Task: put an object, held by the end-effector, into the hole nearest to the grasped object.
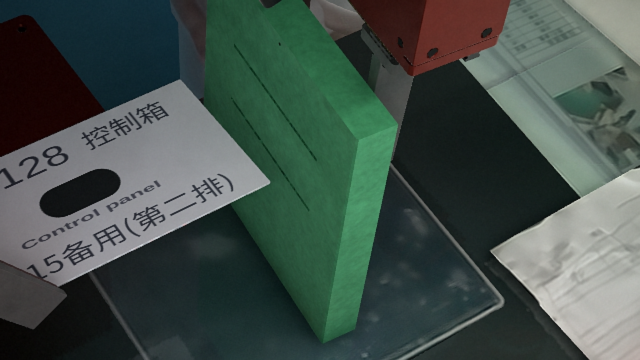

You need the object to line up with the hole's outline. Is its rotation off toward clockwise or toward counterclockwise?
It's off toward counterclockwise.
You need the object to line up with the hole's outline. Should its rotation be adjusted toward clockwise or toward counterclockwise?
It should be adjusted toward clockwise.
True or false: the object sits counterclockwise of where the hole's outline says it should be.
True.
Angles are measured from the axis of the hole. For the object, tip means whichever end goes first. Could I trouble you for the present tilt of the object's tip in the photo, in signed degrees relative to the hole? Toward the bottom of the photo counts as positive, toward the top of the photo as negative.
-4°
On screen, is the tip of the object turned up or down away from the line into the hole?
up
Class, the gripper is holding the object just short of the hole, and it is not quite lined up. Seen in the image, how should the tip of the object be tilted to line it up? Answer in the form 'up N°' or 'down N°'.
down 4°
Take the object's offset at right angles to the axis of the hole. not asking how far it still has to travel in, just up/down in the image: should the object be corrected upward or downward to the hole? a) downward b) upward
b
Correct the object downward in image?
No
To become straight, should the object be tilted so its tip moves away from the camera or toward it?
It should be tilted so its tip moves toward the camera.
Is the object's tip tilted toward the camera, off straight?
No.
